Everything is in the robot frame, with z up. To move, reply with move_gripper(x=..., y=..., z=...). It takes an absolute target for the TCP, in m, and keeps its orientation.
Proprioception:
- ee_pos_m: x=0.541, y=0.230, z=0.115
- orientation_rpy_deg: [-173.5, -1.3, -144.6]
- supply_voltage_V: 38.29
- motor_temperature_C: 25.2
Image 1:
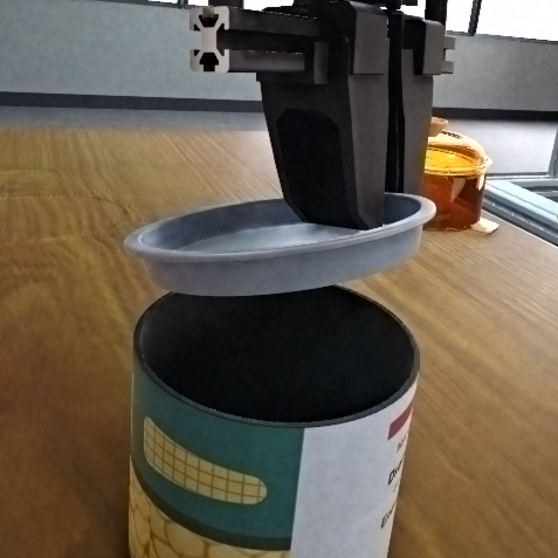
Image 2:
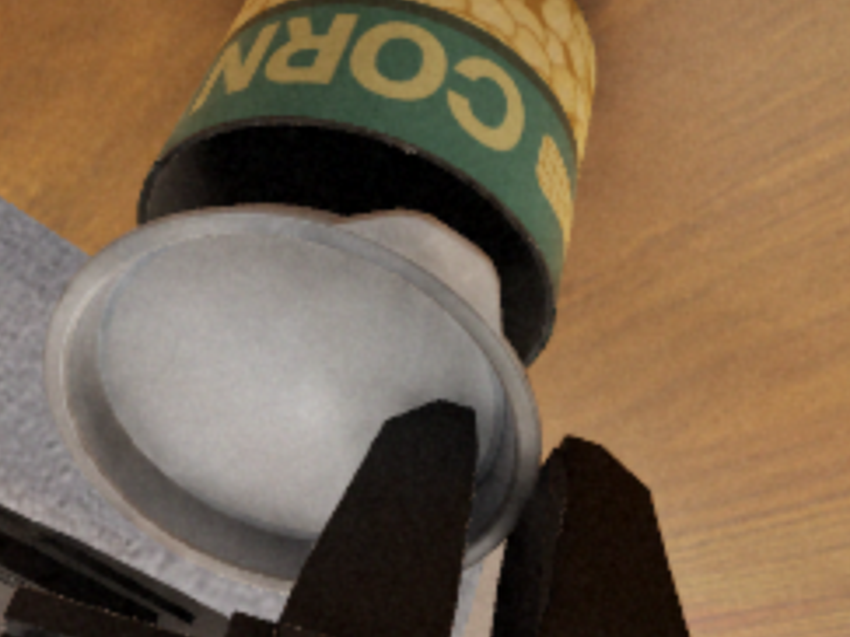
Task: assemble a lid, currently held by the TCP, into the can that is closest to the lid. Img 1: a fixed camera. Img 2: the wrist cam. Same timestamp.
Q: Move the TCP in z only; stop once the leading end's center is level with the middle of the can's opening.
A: move_gripper(x=0.541, y=0.230, z=0.095)
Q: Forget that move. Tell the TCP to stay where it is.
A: move_gripper(x=0.541, y=0.230, z=0.115)
